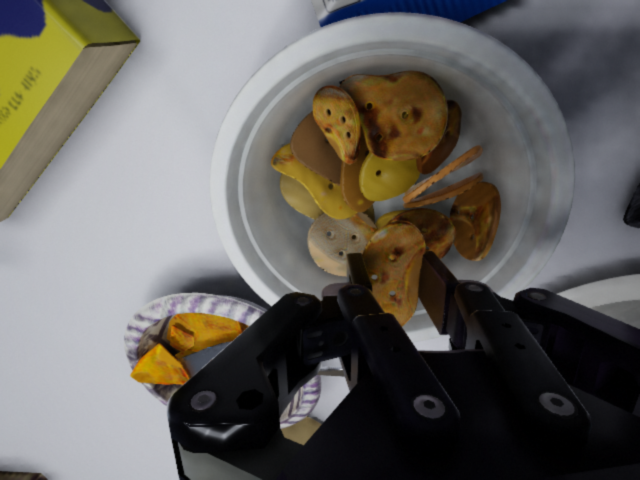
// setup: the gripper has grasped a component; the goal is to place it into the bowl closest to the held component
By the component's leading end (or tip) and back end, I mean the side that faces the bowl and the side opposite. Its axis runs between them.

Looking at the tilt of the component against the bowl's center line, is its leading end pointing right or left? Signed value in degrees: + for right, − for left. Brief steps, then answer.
Leading end at (388, 277)
10 mm back along its center line: (390, 287)
If it were straight, that would be at (388, 290)
The difference has a component of 1.5 px right
At about 2.27 px/mm, that's 1.5 / 2.27 = 0.7 mm
Its back end leans asin(0.7 / 10) = 4° that way, so its leading end points left
Answer: -4

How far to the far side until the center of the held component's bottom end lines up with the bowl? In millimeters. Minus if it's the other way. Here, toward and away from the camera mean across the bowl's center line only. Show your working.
Leading end at (388, 277), bowl at (377, 220)
Gap along the axis ≈ 4.0 mm
Pushed straight in, it lands at (387, 272)
Its miss has a component of 52.0 px to the far side
Scale that way ≈ 1.84 px/mm
Offset = 52.0 / 1.84 = 28.3 mm
Answer: -28.3

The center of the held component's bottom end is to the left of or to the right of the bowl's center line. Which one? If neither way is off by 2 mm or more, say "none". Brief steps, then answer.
Leading end at (388, 277), bowl at (377, 220)
Gap along the axis ≈ 4.0 mm
Pushed straight in, it lands at (387, 272)
Its miss has a component of 9.3 px right
Scale that way ≈ 2.19 px/mm
Offset = 9.3 / 2.19 = 4.2 mm
Answer: right

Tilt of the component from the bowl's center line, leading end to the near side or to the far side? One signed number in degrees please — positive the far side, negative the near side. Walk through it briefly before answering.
If it were straight, the component would be seen about 36° from end-on
It's seen about 28° from end-on
Its back end leans 36 - 28 = 8° to the near side, so its leading end points to the far side
Answer: 8
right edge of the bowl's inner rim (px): (550, 214)
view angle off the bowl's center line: 27°
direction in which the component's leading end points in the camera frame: [0.09, -0.37, 0.93]
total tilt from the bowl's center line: 9°
